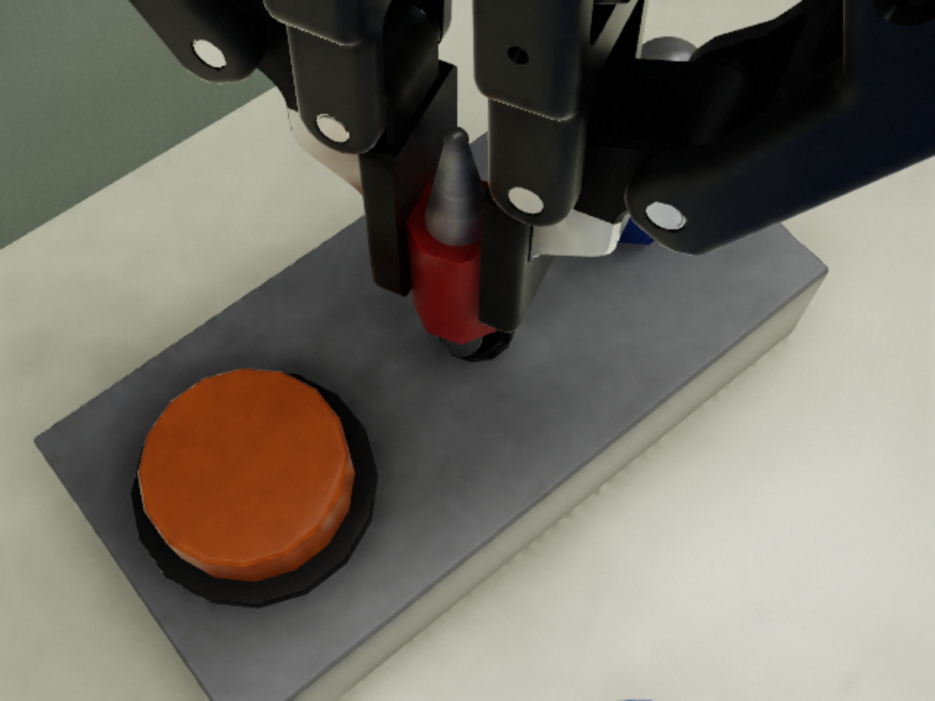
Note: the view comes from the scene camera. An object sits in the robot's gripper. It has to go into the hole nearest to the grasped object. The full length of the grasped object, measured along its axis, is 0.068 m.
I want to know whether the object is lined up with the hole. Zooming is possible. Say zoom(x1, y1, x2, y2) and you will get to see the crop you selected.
zoom(390, 260, 590, 460)
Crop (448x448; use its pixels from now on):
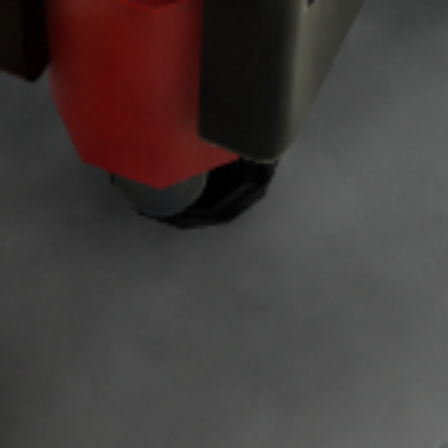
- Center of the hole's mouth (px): (192, 149)
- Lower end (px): (161, 192)
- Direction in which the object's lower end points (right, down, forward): [0.01, 0.43, 0.90]
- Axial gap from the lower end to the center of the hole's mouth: 1.2 mm
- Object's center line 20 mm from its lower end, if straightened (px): (158, 86)

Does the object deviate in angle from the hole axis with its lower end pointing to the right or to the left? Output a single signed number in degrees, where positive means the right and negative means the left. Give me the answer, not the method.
0

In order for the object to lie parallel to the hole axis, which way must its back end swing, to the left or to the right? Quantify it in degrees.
0 deg

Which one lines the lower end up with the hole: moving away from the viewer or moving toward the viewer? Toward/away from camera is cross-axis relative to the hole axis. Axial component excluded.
Away

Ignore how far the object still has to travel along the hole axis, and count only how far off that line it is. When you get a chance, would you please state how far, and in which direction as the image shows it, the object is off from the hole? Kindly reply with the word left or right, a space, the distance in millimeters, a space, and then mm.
left 2.8 mm

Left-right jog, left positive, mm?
-2.8 mm
